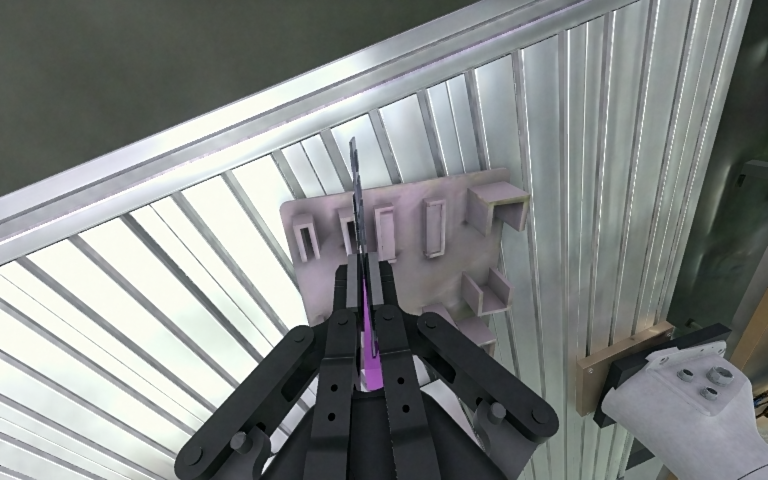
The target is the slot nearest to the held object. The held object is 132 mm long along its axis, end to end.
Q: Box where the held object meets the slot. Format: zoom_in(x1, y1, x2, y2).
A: zoom_in(230, 140, 480, 390)
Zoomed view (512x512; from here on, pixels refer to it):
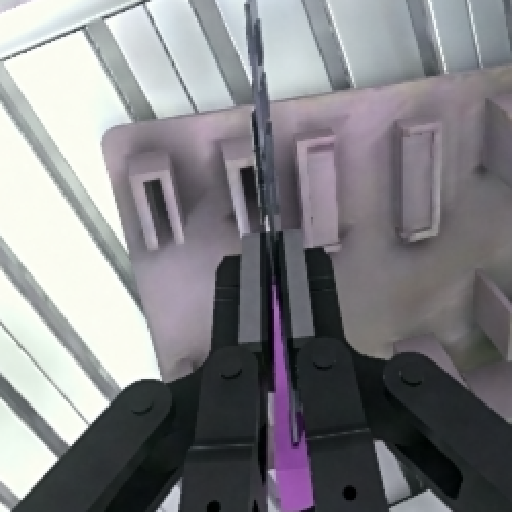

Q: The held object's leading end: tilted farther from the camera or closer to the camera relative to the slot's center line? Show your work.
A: Leading end at [295, 408]
50 mm back along its center line: [282, 283]
If it were straight, that would be at [281, 291]
The difference has a component of 7.9 px farther from the camera
At about 2.0 px/mm, that's 7.9 / 2.0 = 4.0 mm
Its rear end leans asin(4.0 / 50) = 5° that way, so its leading end points closer to the camera
Answer: closer

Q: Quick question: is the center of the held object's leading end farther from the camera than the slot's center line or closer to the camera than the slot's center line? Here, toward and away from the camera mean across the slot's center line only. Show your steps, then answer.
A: Leading end at [295, 408], slot at [295, 410]
Gap along the axis ≈ 7.5 mm
Pushed straight in, it lands at [297, 424]
Its miss has a component of 14.1 px closer to the camera
Scale that way ≈ 2.27 px/mm
Offset = 14.1 / 2.27 = 6.2 mm
Answer: closer
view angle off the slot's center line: 42°
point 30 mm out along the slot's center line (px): [288, 346]
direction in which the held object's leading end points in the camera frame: [0.07, 0.91, 0.42]
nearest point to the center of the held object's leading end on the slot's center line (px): [293, 395]
